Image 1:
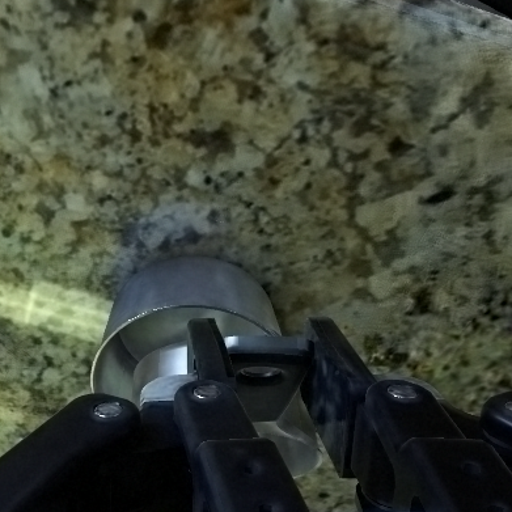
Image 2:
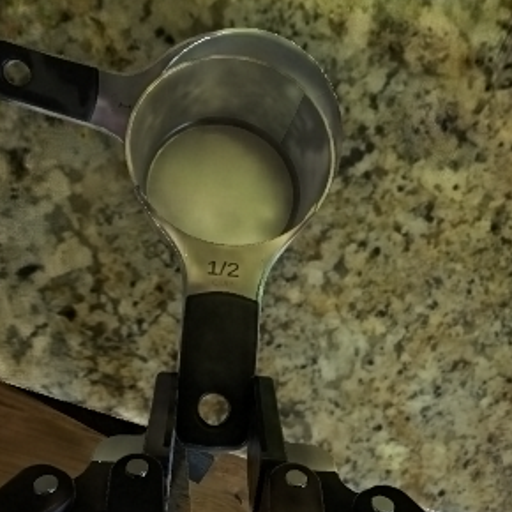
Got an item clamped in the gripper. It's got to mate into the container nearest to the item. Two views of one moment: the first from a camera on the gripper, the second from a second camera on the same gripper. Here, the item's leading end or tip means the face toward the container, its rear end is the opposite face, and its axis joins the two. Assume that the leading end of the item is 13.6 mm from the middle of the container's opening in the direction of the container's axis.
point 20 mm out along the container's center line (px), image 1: (191, 422)
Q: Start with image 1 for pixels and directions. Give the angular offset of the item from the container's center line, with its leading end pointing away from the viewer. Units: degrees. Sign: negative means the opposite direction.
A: -25
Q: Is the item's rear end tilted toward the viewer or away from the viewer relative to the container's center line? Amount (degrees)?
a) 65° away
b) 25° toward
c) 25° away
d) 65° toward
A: c
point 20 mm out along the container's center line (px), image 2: (250, 137)
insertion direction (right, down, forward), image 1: [0.09, -0.53, 0.84]
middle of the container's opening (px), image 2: (243, 141)
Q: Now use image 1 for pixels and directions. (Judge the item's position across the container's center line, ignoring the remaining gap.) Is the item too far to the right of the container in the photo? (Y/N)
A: Y
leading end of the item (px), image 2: (221, 191)
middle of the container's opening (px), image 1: (191, 388)
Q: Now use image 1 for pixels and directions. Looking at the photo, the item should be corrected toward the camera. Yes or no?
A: No
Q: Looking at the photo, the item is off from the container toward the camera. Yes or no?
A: Yes
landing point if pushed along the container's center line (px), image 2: (218, 191)
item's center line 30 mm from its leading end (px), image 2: (230, 154)
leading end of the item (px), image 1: (216, 372)
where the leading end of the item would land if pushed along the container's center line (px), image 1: (215, 350)
